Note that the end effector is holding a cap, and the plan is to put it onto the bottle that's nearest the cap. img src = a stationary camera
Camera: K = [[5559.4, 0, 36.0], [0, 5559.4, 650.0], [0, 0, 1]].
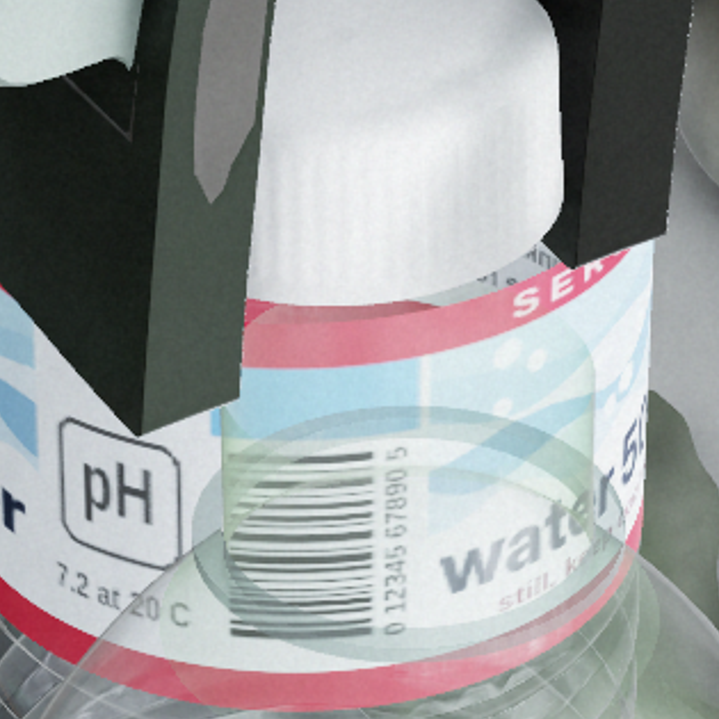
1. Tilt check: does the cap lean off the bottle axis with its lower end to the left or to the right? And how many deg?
1 degree right
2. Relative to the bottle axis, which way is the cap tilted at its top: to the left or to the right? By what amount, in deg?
1 degree left
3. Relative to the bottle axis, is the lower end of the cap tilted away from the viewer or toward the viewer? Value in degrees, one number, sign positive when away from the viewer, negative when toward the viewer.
-1
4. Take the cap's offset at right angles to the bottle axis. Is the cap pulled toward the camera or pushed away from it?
pulled
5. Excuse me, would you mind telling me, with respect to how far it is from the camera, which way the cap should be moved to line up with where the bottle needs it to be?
Farther from the camera
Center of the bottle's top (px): (407, 519)
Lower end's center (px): (342, 192)
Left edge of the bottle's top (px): (189, 522)
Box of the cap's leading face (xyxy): [123, 86, 562, 305]
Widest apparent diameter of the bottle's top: 430 px
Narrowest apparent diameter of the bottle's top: 242 px
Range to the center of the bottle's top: 36.0 cm
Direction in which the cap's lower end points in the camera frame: [0.06, 0.82, 0.56]
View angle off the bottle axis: 55 degrees
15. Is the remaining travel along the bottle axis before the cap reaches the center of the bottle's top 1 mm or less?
No
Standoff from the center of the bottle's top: 25.2 mm
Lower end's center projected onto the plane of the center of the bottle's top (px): (347, 528)
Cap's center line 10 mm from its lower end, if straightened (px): (340, 51)
